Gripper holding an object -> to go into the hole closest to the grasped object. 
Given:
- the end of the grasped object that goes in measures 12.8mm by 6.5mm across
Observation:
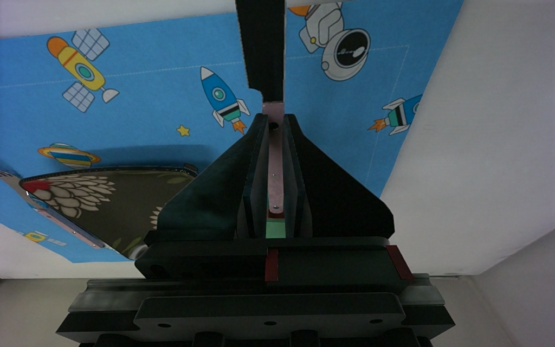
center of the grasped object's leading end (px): [276, 210]
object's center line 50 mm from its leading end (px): [275, 179]
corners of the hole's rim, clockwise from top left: [268, 208], [286, 209], [285, 218], [267, 218]
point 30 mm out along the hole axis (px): [276, 193]
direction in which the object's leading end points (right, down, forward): [0.01, 0.63, 0.78]
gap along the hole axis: 2.7 mm
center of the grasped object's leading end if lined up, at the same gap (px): [276, 211]
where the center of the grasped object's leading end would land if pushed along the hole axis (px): [276, 212]

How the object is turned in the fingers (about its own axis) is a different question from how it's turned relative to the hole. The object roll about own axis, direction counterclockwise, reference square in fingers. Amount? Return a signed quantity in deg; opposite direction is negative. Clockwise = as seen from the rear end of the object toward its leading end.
-3

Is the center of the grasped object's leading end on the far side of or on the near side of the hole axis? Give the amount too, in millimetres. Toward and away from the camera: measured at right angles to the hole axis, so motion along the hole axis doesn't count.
far side, 1.6 mm

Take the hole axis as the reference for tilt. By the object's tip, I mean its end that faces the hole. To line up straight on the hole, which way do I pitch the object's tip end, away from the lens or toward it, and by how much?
Toward the lens, 8°

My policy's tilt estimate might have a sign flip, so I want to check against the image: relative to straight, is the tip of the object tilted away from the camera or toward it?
The tip is tilted away from the camera.

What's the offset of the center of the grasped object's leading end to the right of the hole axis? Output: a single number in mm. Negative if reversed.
-0.3

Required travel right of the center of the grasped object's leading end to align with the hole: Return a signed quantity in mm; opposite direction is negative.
0.3

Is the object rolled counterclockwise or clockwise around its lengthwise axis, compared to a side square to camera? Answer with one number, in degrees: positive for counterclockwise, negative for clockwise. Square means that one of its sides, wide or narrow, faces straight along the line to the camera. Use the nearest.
-4
